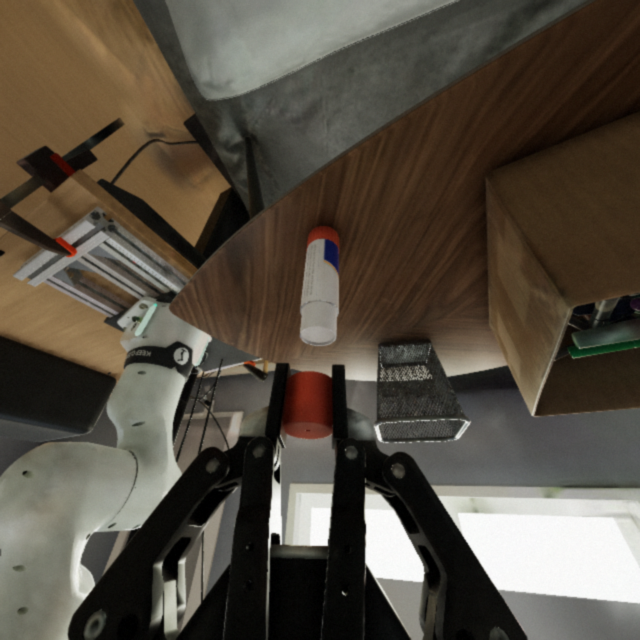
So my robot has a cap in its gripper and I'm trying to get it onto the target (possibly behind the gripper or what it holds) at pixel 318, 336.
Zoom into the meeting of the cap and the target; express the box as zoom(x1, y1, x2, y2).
zoom(220, 300, 420, 500)
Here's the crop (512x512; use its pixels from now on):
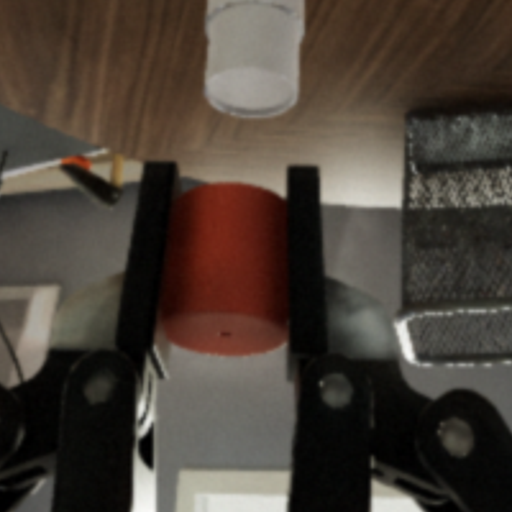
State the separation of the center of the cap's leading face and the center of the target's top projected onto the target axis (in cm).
2.99
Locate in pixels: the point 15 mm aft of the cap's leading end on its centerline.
(228, 279)
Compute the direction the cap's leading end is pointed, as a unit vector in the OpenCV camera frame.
[0.04, -0.73, 0.68]
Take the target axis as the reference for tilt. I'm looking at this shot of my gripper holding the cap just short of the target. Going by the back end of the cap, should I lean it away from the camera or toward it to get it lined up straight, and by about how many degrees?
Away from the camera, 7°
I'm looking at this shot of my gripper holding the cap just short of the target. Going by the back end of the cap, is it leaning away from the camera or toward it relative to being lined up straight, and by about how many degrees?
Toward the camera, 7°
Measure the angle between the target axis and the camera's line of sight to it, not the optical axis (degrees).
58
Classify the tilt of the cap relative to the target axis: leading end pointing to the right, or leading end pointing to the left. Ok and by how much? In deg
0 degrees
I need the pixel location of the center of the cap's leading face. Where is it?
(233, 213)
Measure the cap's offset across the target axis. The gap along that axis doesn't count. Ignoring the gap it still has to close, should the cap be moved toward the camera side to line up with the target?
Yes
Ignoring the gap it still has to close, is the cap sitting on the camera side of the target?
No
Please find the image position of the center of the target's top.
(250, 94)
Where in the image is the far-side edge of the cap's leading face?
(232, 241)
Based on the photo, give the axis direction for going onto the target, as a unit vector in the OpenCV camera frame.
[0.04, -0.81, 0.58]
